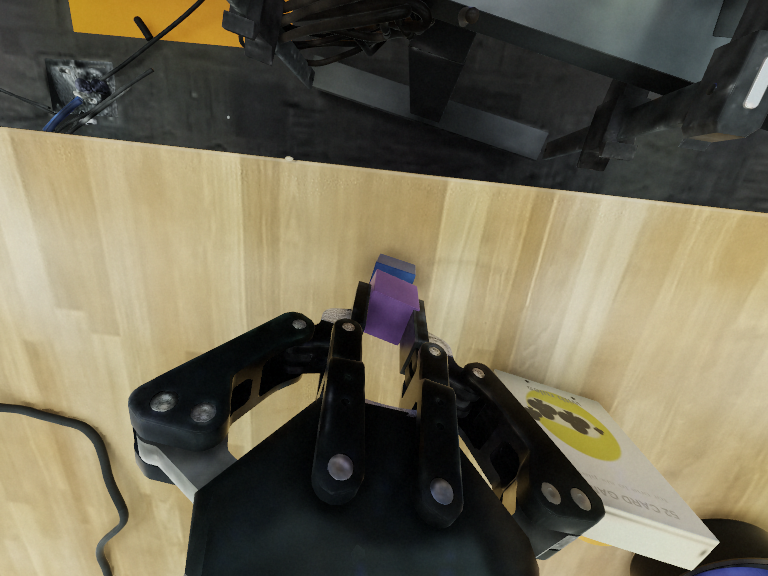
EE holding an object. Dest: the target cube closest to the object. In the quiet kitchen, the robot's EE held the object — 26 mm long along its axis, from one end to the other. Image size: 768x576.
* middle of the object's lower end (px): (387, 294)
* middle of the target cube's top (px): (389, 287)
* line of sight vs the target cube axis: 18.6°
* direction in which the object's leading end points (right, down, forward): [0.04, -0.48, 0.88]
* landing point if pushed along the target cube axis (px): (389, 288)
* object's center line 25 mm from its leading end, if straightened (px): (383, 311)

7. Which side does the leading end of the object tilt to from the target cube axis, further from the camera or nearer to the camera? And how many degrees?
nearer, 9.5°

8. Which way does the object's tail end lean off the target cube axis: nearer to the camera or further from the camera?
further

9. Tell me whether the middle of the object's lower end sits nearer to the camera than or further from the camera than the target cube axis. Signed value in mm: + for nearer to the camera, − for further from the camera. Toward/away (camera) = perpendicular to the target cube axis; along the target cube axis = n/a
-0.9

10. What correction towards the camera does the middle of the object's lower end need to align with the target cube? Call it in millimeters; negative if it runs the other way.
+0.9

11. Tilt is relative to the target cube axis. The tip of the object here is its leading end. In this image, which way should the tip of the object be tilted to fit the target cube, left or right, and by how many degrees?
Right, 5.0 degrees

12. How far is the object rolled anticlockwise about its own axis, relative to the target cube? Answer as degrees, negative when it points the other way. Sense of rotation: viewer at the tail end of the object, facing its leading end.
-7.8
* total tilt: 10.7°
